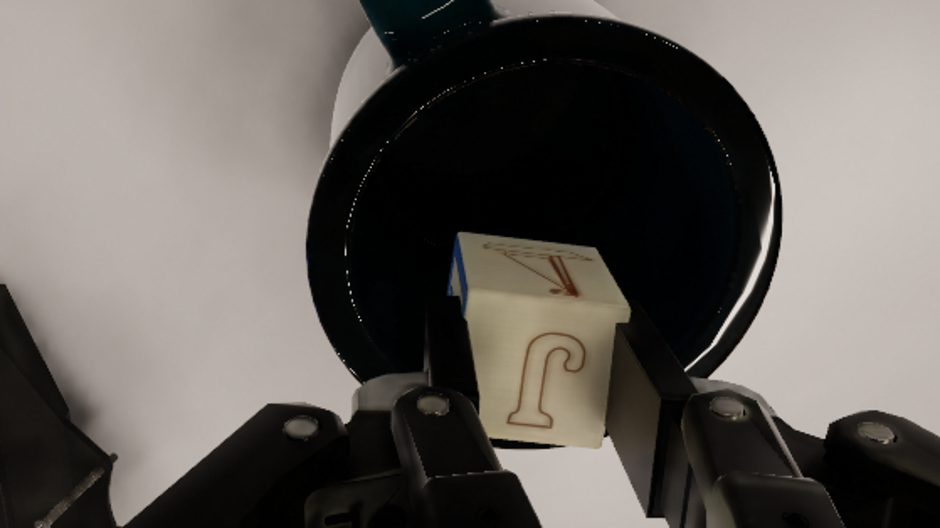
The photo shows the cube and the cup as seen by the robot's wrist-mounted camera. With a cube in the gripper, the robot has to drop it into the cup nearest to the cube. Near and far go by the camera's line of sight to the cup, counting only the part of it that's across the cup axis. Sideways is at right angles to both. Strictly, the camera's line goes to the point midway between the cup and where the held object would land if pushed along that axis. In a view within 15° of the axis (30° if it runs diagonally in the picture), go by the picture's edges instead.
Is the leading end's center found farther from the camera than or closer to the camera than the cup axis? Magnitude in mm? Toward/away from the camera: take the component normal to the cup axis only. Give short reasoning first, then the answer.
Leading end at (515,302), cup at (547,256)
Gap along the axis ≈ 5.2 mm
Pushed straight in, it lands at (511,290)
Its miss has a component of 19.3 px farther from the camera
Scale that way ≈ 4.06 px/mm
Offset = 19.3 / 4.06 = 4.8 mm
=> Farther, 4.8 mm
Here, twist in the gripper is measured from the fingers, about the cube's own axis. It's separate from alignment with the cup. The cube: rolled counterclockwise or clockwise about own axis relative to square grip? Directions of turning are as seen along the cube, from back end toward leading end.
Clockwise
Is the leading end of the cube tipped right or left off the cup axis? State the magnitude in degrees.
Right, 1°
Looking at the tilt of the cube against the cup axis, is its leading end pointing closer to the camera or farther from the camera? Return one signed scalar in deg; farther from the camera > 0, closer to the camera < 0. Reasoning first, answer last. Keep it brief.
Leading end at (515,302)
20 mm back along its center line: (528,347)
If it were straight, that would be at (533,355)
The difference has a component of 8.4 px closer to the camera
At about 4.44 px/mm, that's 8.4 / 4.44 = 1.9 mm
Its back end leans asin(1.9 / 20) = 5° that way, so its leading end points farther from the camera
=> 5
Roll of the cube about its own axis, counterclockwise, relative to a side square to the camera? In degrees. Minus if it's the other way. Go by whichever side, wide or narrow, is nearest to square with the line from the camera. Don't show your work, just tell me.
-25
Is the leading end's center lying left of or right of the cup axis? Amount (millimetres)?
Left, 9.9 mm
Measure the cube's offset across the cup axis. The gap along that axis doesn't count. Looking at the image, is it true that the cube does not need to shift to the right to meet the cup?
No
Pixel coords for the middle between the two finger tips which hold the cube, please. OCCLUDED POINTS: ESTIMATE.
(527,341)
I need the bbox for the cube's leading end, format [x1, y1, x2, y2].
[436, 229, 597, 371]
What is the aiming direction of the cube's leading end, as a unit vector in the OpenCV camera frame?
[-0.01, -0.28, 0.96]
